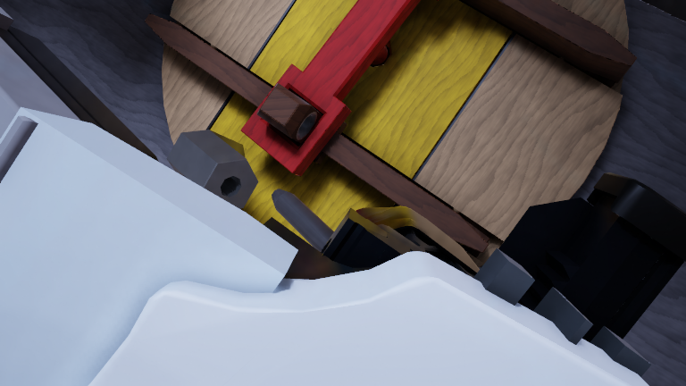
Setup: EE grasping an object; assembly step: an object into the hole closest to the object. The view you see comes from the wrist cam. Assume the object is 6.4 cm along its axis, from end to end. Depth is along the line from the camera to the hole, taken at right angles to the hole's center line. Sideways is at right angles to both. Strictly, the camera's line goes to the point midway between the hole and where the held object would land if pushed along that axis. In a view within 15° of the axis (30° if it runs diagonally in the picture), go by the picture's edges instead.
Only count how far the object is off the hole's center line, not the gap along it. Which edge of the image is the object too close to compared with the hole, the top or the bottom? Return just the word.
top
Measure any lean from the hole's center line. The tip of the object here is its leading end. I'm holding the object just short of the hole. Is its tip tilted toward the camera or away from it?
Toward the camera.
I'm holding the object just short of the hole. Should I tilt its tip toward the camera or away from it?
Away from the camera.
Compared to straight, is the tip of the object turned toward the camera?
Yes
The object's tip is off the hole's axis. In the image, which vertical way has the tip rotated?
Up
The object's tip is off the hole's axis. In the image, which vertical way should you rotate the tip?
Down
